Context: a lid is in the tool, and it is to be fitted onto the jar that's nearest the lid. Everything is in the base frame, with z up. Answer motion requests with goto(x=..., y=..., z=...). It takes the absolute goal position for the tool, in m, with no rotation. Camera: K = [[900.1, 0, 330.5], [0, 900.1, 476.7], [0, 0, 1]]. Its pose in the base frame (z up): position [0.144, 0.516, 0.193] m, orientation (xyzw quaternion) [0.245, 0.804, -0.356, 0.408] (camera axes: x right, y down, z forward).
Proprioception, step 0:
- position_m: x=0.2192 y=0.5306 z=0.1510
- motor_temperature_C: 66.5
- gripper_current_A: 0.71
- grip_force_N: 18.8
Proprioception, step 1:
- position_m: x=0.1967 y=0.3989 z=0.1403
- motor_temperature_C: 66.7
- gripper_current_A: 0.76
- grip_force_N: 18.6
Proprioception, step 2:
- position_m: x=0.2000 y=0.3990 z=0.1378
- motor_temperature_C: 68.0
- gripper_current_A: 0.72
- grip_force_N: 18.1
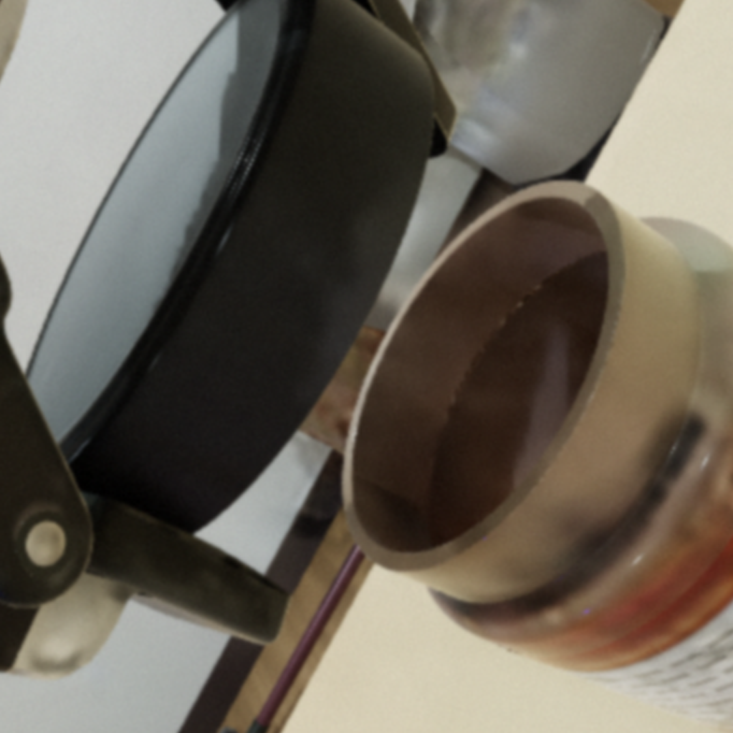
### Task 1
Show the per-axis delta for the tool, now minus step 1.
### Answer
x=0.0033 y=0.0001 z=-0.0025

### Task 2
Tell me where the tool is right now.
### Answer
x=0.2000 y=0.3990 z=0.1378
